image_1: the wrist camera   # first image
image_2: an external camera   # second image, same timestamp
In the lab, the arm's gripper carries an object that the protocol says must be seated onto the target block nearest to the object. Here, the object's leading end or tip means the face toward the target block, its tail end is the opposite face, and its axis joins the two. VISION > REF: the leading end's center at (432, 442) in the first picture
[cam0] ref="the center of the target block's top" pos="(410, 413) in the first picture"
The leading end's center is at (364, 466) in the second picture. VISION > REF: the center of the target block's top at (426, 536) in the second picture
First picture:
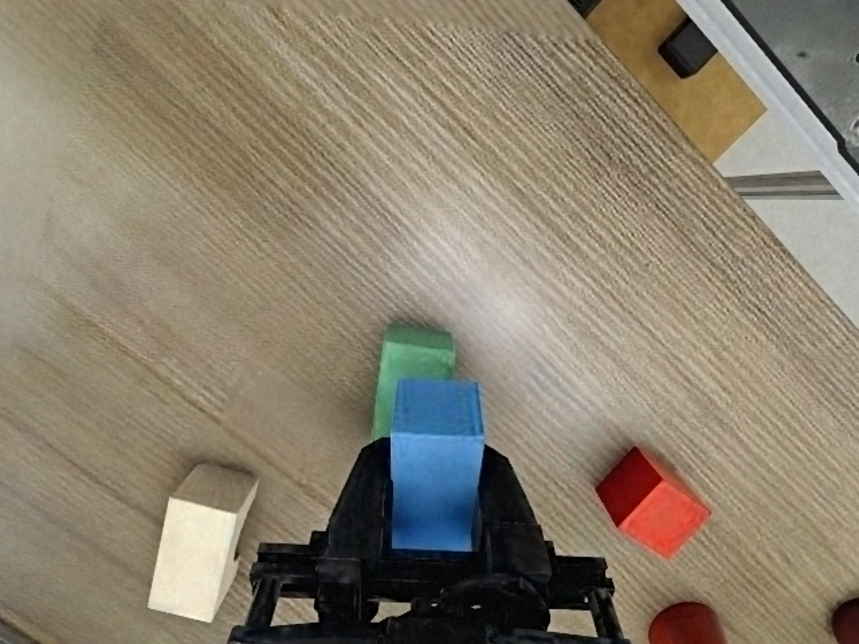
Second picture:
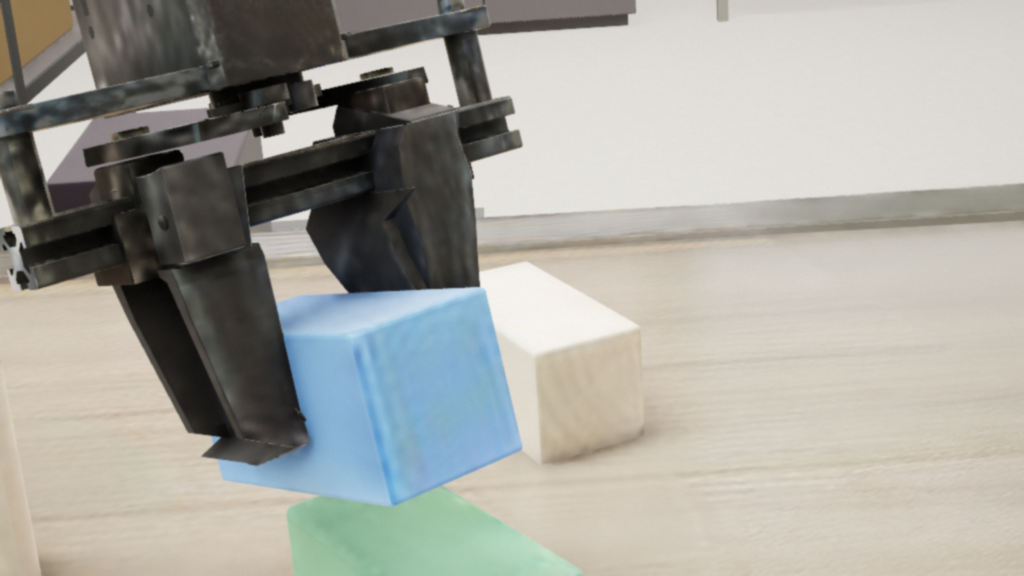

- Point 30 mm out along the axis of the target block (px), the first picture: (407, 450)
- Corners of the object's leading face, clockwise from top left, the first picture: (397, 376), (478, 381), (463, 499), (393, 495)
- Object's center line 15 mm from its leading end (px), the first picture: (432, 472)
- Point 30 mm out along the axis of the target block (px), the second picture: (412, 386)
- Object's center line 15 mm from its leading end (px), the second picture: (344, 386)
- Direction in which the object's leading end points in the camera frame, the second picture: [0.23, 0.96, 0.15]
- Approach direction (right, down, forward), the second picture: [0.06, 0.94, 0.34]
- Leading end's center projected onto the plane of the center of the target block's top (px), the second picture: (373, 547)
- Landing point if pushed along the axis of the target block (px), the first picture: (432, 423)

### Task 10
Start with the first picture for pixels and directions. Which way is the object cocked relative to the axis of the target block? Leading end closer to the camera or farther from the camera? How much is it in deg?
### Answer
15° closer

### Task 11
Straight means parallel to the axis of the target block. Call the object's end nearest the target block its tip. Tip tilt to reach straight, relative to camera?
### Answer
15° away from the camera.

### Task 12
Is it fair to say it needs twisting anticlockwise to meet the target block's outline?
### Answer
No

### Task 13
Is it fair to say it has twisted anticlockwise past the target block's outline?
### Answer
Yes

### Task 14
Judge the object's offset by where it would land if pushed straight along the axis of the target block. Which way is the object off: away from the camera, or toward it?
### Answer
away

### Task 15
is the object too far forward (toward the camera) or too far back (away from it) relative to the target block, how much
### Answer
too far back, 4.0 mm

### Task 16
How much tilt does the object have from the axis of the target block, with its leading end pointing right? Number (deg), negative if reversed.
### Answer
0

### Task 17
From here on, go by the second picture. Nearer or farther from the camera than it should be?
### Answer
nearer

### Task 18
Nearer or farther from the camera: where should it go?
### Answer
farther
